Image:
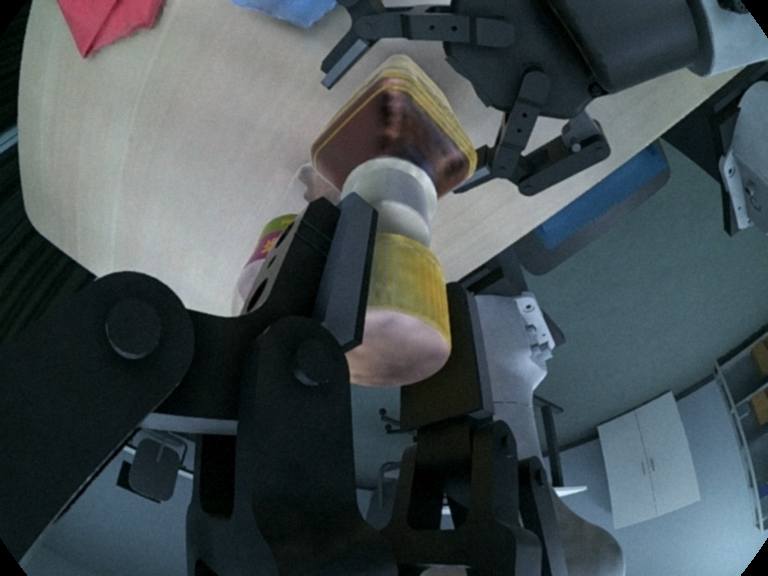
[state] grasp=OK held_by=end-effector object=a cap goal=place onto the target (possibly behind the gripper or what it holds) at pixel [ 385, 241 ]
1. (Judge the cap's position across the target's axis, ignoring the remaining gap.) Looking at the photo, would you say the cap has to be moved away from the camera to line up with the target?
No
